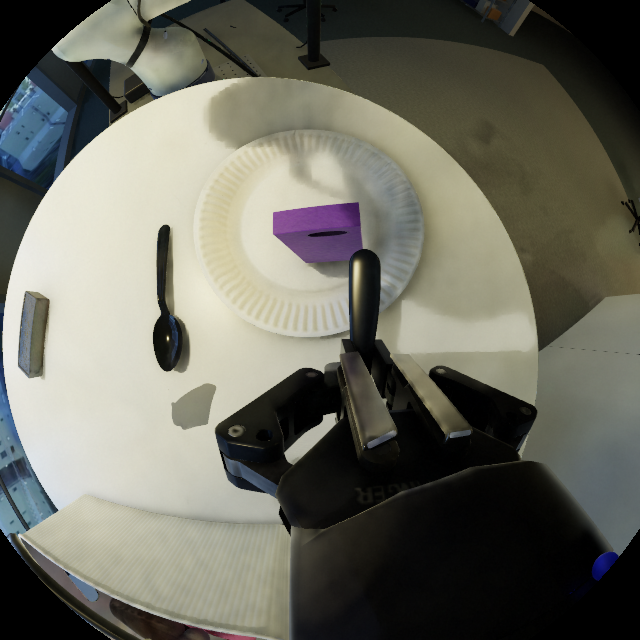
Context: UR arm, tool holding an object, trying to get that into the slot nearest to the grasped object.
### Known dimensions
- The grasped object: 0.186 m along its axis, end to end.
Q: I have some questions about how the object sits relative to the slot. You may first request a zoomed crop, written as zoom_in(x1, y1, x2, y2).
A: zoom_in(270, 210, 470, 410)
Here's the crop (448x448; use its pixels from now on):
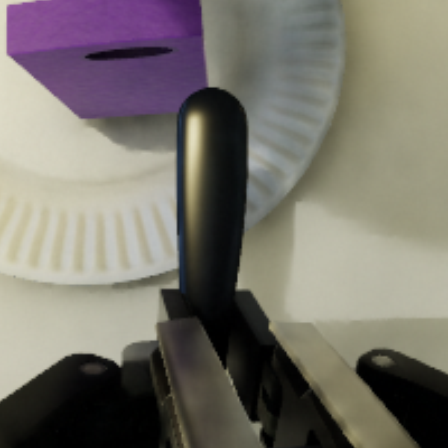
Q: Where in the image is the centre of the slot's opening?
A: x=128, y=53
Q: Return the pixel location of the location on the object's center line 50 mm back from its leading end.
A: x=209, y=264
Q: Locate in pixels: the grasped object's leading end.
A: x=211, y=87
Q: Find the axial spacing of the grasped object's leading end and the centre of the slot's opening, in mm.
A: 10.9 mm
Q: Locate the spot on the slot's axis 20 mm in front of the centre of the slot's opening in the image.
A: x=131, y=120
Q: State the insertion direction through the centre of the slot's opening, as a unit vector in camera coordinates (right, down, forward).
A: [-0.04, -1.00, 0.01]
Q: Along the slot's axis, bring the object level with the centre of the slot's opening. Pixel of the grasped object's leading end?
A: x=208, y=52
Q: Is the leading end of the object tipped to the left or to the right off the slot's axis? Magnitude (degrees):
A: right, 3.8°
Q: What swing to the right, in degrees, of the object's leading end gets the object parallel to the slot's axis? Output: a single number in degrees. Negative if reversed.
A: -3.8
